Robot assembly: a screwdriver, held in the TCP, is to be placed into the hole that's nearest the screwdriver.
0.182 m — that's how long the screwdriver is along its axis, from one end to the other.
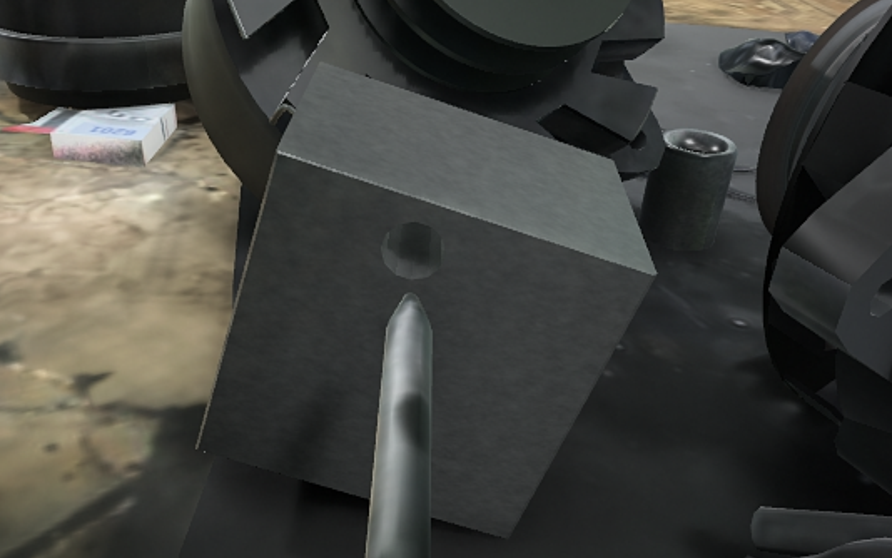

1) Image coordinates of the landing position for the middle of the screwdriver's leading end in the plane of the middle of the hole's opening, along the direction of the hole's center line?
[417, 226]
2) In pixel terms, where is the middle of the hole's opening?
[413, 251]
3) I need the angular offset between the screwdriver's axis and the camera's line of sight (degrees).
30 degrees
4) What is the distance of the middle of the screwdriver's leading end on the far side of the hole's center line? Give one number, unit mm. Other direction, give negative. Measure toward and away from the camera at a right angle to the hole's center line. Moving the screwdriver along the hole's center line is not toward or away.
-4.8
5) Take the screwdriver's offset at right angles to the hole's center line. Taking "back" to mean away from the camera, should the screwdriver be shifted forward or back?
back
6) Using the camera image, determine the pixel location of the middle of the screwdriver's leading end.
[410, 298]
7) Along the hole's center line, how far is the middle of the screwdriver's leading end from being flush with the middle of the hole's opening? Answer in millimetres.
23.6 mm
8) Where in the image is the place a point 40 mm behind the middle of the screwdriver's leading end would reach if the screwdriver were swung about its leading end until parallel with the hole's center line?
[391, 491]
